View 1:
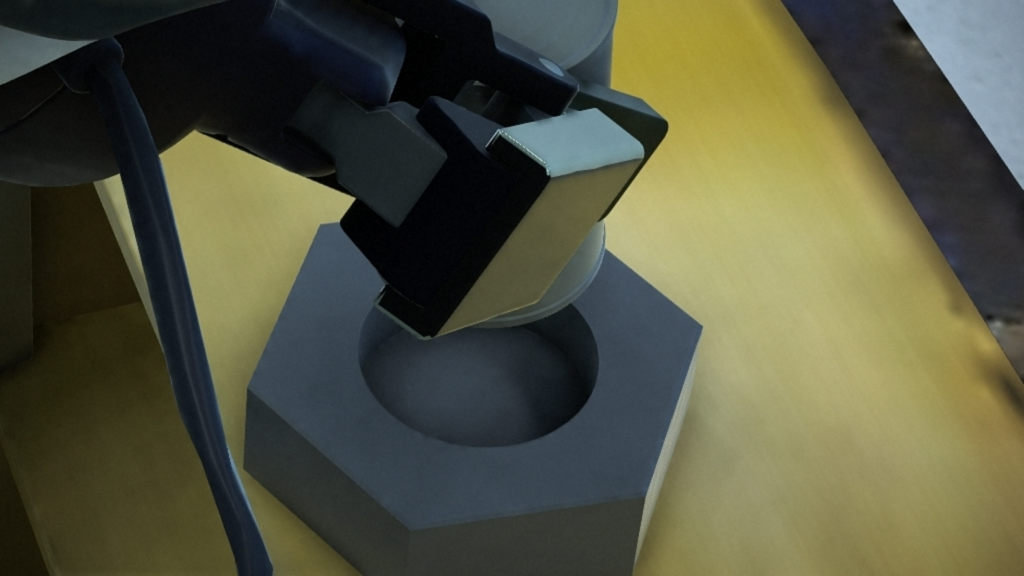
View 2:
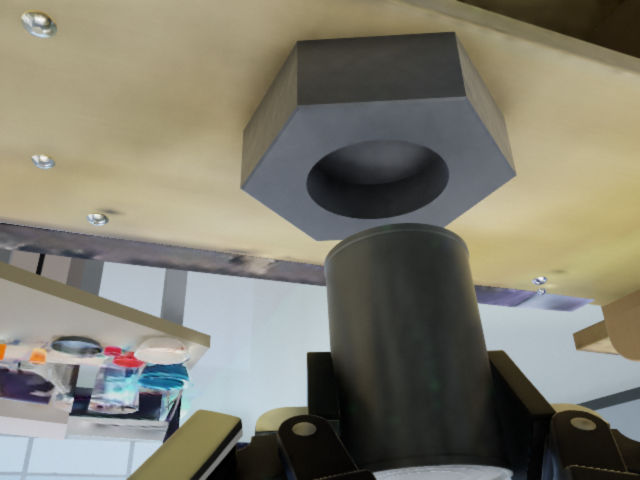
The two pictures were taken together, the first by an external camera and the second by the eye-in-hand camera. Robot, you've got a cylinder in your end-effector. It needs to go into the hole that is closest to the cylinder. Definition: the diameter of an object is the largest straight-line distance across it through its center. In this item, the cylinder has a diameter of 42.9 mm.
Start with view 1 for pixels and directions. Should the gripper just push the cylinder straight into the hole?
No. Swing the cylinder's back end 4° to the right, pivoting on its leading end. Shift the cylinder 1.0 mm to the right and 4.6 mm toward the viewer. Then push it straight in.

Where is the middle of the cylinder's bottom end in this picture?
(486, 238)

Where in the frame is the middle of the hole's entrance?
(478, 354)

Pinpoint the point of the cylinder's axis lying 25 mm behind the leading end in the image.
(488, 144)

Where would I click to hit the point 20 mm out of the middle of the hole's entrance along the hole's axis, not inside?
(487, 281)

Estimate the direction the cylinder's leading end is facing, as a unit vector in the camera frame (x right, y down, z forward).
[-0.02, 0.66, 0.75]

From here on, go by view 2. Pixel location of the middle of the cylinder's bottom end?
(395, 262)

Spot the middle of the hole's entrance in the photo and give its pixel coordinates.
(377, 183)

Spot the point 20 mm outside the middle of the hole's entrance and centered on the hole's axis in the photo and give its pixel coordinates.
(381, 239)

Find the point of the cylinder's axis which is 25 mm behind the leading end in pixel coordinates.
(405, 340)

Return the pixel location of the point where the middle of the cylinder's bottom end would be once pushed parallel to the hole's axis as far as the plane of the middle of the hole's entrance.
(388, 187)

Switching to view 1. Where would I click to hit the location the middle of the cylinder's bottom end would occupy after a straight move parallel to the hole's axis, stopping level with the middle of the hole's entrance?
(475, 335)
